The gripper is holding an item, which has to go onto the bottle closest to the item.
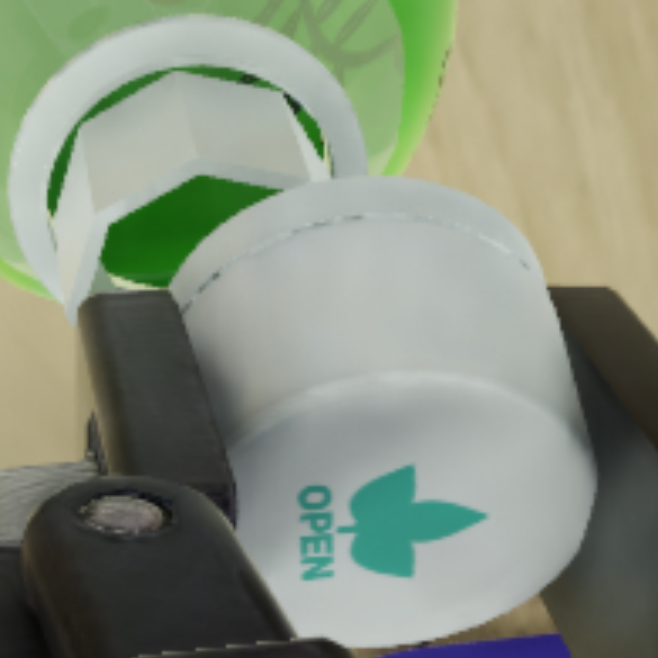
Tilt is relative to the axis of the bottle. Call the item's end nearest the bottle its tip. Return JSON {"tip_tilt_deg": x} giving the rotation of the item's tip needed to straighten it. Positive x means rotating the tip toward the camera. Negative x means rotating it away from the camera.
{"tip_tilt_deg": -13}

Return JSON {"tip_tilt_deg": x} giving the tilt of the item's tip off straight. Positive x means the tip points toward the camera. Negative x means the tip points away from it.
{"tip_tilt_deg": 13}

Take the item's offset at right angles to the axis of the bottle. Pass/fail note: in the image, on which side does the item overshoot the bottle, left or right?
Right

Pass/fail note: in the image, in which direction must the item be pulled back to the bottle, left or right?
Left

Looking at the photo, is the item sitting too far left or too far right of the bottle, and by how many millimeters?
Too far right, 9.6 mm

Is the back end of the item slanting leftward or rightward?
It slants leftward.

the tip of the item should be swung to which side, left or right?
left

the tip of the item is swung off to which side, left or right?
right
